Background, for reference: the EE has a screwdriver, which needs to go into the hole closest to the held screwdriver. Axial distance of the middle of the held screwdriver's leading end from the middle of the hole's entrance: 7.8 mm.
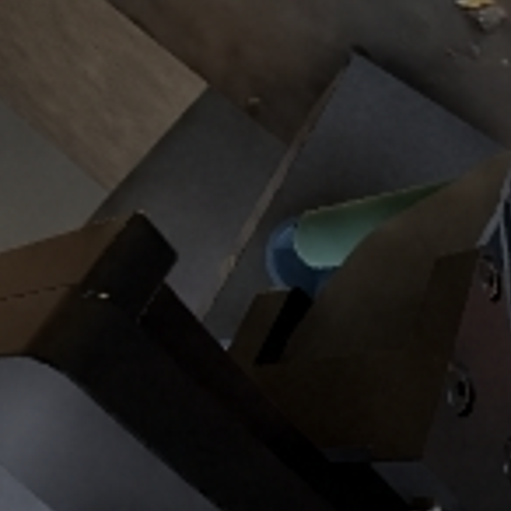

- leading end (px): (304, 240)
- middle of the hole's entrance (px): (311, 259)
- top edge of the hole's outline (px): (311, 222)
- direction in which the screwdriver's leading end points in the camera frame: [-0.75, 0.23, 0.62]
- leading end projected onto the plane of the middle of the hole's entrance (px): (295, 248)
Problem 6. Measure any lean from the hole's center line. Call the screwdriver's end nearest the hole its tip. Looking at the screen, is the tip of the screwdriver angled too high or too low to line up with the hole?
Too high
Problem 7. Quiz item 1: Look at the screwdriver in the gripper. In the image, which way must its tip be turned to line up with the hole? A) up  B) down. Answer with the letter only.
B
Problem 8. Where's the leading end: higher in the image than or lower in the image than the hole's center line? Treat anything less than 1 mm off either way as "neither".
higher
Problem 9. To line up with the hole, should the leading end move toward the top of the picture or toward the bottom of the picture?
down
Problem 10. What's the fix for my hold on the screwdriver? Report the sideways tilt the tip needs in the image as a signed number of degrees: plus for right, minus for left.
30°
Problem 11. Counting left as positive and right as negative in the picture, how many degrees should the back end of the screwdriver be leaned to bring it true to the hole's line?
30°
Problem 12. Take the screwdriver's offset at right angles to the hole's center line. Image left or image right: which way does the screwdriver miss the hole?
Image left
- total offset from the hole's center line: 4.9 mm
